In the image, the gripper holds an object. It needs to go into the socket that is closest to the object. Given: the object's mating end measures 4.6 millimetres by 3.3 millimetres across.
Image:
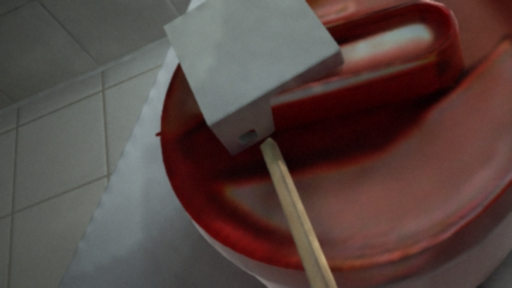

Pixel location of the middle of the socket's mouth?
(247, 136)
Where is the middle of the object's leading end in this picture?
(267, 144)
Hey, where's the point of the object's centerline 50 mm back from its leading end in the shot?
(310, 252)
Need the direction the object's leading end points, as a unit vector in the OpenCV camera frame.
[-0.18, -0.49, 0.85]
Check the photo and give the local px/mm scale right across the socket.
3.3
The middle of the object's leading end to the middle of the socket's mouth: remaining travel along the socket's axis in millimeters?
3.2 mm
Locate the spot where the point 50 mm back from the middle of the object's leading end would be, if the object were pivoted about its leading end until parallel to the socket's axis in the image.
(342, 287)
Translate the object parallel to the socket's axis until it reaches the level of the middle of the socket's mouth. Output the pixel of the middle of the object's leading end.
(264, 137)
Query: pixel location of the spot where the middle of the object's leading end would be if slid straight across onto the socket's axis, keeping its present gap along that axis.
(251, 144)
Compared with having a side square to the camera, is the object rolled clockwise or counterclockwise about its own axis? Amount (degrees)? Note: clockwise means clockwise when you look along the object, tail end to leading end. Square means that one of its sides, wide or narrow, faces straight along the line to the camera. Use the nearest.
Counterclockwise, 26°
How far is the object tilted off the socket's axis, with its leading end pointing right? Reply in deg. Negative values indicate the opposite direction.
4
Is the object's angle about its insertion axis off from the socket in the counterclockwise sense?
Yes.
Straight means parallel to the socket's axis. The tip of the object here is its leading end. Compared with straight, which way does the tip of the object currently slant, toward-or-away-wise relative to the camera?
Away from the camera
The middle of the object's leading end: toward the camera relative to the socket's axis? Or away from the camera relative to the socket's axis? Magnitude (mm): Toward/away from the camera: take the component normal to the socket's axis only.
Away, 4.0 mm
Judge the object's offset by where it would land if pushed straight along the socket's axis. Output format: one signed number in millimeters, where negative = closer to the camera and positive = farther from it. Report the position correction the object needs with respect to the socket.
-4.0
